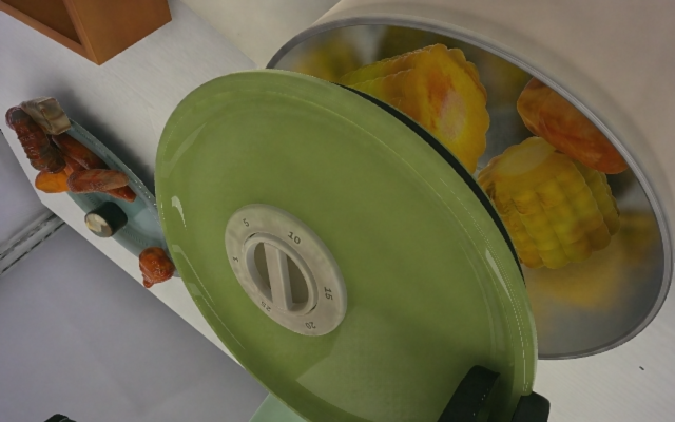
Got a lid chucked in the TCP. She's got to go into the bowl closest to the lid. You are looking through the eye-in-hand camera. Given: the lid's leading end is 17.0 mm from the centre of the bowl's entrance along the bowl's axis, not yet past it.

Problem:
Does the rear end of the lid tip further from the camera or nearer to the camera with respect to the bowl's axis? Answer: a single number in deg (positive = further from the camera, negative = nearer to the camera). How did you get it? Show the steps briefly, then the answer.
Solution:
If it were straight, the lid would be seen about 64° from end-on
It's seen about 51° from end-on
Its rear end leans 64 - 51 = 13° nearer to the camera, so its leading end points further from the camera
Answer: -13
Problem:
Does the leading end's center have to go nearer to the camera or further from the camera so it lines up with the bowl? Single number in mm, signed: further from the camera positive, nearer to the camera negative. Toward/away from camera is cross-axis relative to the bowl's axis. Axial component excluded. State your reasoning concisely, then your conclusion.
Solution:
Leading end at (338, 263), bowl at (422, 220)
Gap along the axis ≈ 17.0 mm
Pushed straight in, it lands at (369, 223)
Its miss has a component of 33.8 px further from the camera
Scale that way ≈ 1.93 px/mm
Offset = 33.8 / 1.93 = 17.5 mm
Answer: -17.5
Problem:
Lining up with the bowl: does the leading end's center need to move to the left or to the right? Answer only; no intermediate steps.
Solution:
Right
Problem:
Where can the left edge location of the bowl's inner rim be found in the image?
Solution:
(261, 101)
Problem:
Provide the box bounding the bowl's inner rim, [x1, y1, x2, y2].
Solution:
[260, 26, 662, 357]
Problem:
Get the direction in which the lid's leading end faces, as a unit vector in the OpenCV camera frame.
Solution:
[0.57, -0.46, 0.68]
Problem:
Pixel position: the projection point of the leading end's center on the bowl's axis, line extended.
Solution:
(390, 265)
